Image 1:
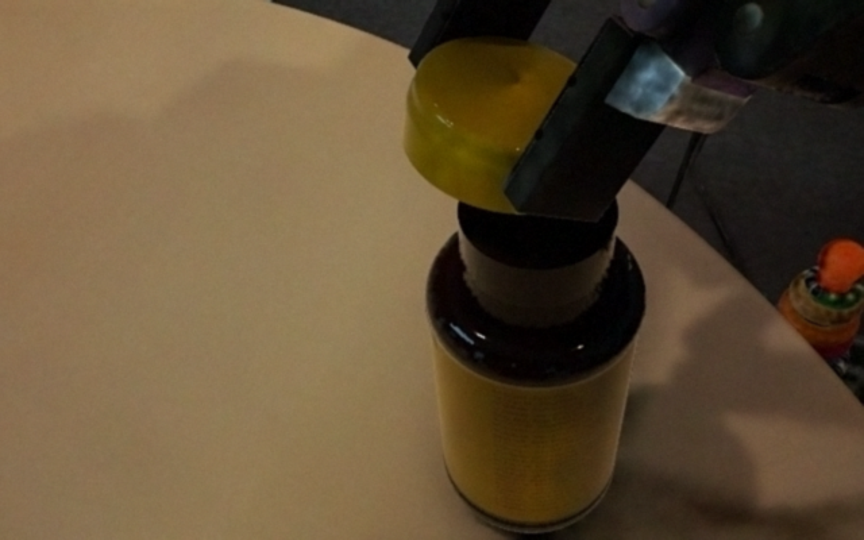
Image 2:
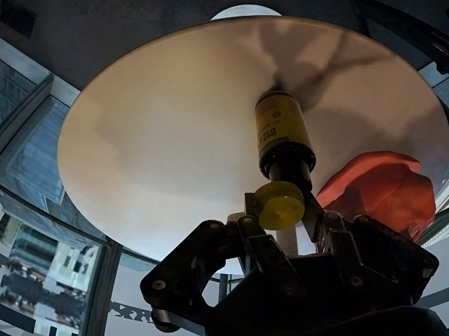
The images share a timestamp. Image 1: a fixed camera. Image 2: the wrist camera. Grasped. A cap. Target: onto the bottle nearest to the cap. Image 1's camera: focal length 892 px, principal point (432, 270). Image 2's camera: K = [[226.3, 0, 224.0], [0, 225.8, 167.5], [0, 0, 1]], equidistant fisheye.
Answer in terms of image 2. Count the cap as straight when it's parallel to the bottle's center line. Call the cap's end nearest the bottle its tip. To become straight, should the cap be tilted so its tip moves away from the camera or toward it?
It should be tilted so its tip moves toward the camera.

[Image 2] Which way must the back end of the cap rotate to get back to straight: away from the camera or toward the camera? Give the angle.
Away from the camera, 13°

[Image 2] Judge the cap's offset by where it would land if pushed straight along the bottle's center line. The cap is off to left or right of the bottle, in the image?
Left

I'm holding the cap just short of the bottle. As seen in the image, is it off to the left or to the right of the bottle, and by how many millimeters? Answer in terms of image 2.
To the left, 13 mm

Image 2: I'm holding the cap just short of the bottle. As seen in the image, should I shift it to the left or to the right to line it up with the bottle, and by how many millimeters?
To the right, 13 mm

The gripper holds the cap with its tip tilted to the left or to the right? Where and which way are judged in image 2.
The tip is tilted to the left.

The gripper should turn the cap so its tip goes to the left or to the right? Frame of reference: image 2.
So the tip goes to the right.

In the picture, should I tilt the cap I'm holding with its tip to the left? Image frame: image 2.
No
